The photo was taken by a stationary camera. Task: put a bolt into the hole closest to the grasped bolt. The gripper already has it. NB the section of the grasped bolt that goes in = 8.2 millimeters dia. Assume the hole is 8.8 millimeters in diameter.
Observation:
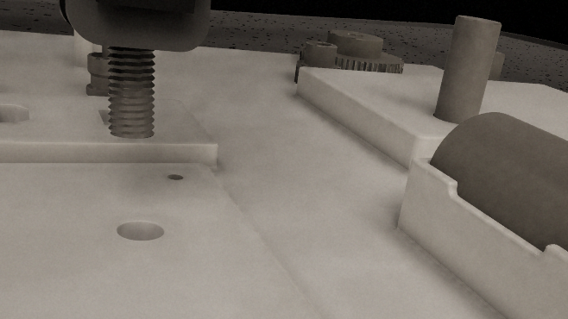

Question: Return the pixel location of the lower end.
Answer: [131, 133]

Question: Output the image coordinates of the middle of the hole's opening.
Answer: [140, 230]

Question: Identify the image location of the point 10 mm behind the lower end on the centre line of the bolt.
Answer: [131, 79]

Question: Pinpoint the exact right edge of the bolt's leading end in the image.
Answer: [154, 134]

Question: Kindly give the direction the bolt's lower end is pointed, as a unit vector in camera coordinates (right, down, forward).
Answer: [-0.11, 0.93, 0.34]

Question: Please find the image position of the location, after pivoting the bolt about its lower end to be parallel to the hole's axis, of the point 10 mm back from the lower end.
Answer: [132, 80]

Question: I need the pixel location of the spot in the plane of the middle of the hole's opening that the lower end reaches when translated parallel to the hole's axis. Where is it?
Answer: [129, 224]

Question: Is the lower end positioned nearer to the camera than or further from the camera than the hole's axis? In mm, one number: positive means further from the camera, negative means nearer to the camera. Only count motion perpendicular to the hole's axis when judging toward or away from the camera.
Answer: 2.5

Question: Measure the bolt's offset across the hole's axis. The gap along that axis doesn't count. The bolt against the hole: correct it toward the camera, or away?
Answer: toward the camera

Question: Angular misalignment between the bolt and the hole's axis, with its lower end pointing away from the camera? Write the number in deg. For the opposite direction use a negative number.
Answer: -5

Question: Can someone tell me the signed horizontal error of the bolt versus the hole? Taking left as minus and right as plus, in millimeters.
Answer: -2.1 mm

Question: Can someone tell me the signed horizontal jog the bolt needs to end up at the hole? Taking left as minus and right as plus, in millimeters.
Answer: +2.1 mm
